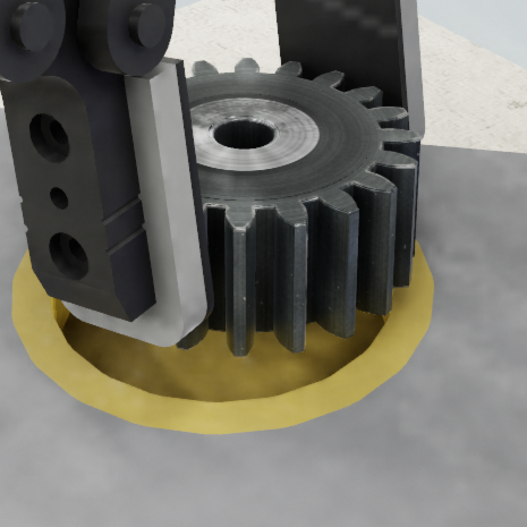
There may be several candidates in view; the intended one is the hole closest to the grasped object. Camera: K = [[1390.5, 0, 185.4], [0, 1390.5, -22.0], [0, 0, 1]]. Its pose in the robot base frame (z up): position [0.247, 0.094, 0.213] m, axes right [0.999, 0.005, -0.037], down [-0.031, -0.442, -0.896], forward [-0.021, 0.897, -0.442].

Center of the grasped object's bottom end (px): [244, 251]
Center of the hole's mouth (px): [221, 279]
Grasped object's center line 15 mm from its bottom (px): [243, 163]
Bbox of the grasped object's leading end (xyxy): [76, 166, 412, 357]
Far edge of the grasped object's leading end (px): [240, 166]
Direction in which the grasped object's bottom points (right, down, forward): [0.02, 0.92, 0.38]
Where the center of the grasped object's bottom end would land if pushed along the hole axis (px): [244, 269]

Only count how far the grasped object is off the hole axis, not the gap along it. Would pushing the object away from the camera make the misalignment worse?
Yes

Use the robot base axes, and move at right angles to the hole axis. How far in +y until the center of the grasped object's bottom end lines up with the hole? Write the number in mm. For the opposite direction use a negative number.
-2.3

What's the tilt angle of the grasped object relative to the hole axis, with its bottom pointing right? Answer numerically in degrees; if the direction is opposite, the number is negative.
-1

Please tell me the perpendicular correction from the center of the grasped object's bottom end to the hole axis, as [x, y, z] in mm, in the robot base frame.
[-3.5, -2.3, 0.0]

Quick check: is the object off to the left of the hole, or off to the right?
It's off to the right.

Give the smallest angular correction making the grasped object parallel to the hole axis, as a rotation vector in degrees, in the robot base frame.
[4, -1, 0]

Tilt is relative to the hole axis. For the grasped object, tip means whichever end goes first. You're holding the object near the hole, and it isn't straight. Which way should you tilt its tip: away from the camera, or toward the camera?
away

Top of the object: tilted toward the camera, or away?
Away
